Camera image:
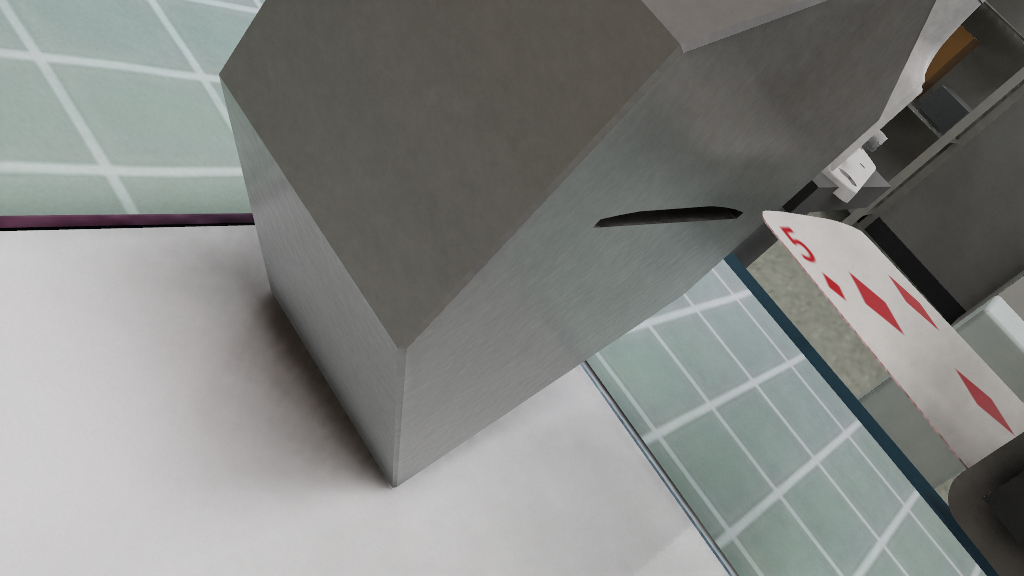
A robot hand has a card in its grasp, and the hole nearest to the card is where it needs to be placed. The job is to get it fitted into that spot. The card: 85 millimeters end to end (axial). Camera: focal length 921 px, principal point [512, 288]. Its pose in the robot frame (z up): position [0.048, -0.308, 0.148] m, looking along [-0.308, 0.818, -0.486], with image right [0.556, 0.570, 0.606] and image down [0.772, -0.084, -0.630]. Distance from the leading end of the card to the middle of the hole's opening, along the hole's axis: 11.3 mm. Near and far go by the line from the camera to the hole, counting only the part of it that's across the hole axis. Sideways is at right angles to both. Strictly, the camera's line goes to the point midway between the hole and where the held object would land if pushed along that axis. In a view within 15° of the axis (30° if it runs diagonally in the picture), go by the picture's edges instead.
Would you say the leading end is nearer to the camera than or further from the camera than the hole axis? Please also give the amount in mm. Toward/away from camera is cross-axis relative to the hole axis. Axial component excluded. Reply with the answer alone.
Further, 23.3 mm

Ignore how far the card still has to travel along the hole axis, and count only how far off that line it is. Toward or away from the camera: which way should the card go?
Toward the camera

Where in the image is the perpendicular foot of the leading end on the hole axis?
[724, 264]

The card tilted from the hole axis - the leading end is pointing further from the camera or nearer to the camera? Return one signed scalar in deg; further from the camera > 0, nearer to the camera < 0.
7

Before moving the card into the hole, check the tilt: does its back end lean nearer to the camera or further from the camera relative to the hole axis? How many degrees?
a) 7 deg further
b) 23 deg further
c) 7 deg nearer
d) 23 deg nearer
c

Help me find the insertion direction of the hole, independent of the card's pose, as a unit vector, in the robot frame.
[-1.00, 0.00, 0.00]

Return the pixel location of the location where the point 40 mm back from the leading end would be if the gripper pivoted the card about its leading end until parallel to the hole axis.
[968, 391]

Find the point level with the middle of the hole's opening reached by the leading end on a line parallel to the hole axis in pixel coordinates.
[779, 176]

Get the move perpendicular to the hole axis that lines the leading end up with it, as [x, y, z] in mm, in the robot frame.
[0.0, -27.2, -10.3]

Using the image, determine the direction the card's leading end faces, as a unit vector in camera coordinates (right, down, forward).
[-0.50, -0.76, 0.42]

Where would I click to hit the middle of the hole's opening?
[683, 214]

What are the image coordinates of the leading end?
[818, 220]

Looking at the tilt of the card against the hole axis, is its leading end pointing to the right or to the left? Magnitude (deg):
0 deg

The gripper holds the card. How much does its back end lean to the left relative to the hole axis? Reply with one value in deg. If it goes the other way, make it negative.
0

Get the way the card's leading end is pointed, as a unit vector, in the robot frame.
[-0.99, 0.12, -0.03]

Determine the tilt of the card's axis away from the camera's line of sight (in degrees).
73 deg
